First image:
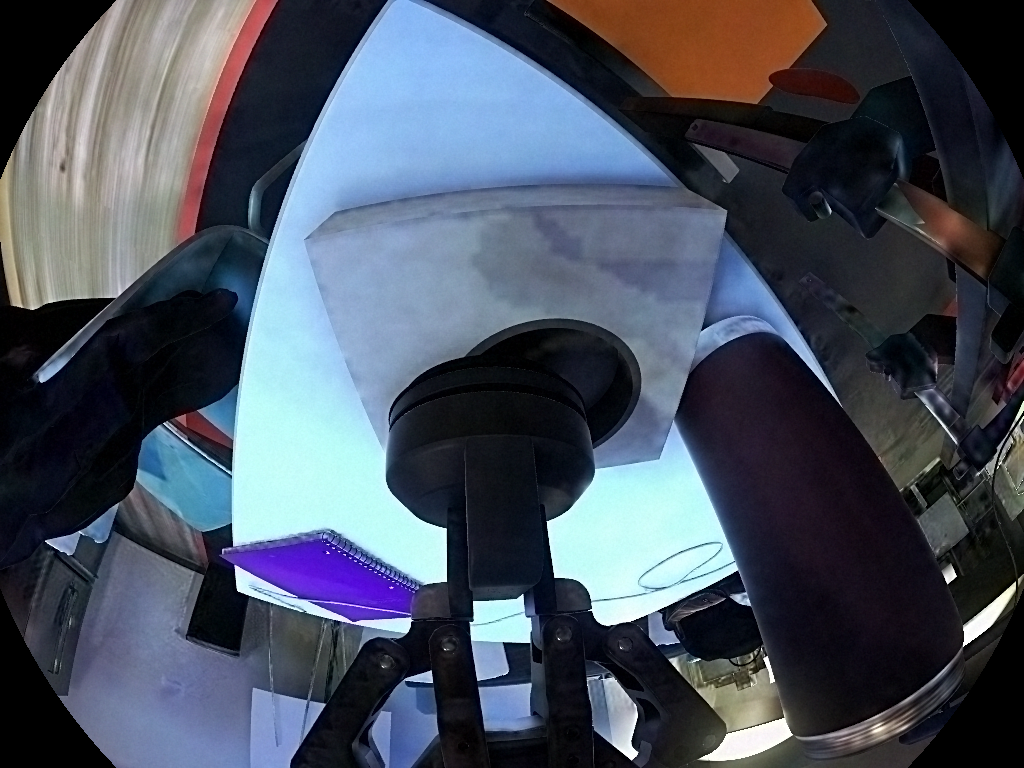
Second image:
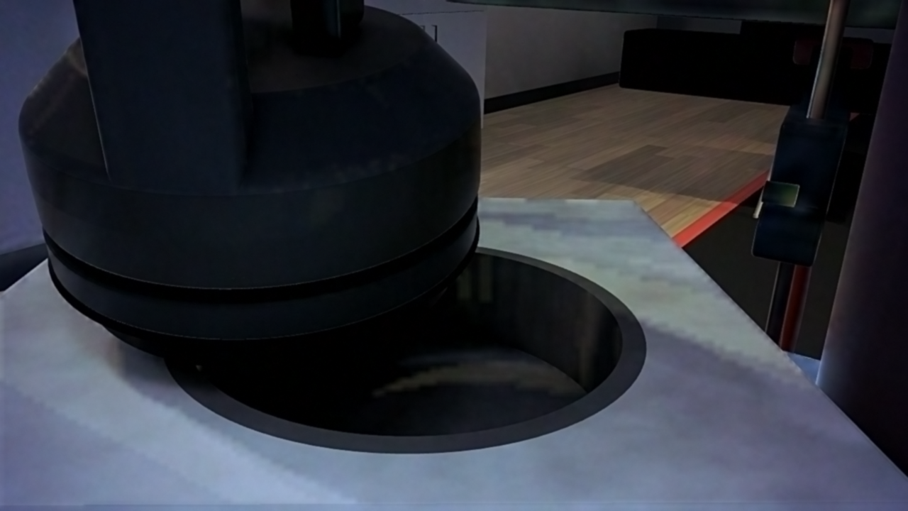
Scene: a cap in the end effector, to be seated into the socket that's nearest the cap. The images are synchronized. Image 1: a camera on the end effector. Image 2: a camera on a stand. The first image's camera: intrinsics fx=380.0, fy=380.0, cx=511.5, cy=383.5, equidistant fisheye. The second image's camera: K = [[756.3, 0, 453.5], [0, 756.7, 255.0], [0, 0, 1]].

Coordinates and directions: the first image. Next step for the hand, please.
Swing the cap's tail end 11° toward the camera, pivoting on its leading end. Shift the cap 25.2 mm right and 10.0 mm away from the camera. Then push it straight in.
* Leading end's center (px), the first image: [486, 412]
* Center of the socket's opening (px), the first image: [546, 404]
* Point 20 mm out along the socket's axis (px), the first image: [553, 438]
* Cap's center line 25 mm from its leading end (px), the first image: [490, 467]
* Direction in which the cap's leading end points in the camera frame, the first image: [-0.09, -0.79, 0.61]
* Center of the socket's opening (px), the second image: [409, 316]
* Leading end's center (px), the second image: [278, 253]
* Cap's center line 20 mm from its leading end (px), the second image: [268, 159]
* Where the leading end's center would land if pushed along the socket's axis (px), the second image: [280, 297]
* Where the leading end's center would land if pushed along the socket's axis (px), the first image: [486, 396]
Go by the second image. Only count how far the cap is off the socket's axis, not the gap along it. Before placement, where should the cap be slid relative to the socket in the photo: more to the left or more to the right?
It should be slid more to the right.
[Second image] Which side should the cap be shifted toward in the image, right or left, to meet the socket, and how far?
Right, 24.8 mm
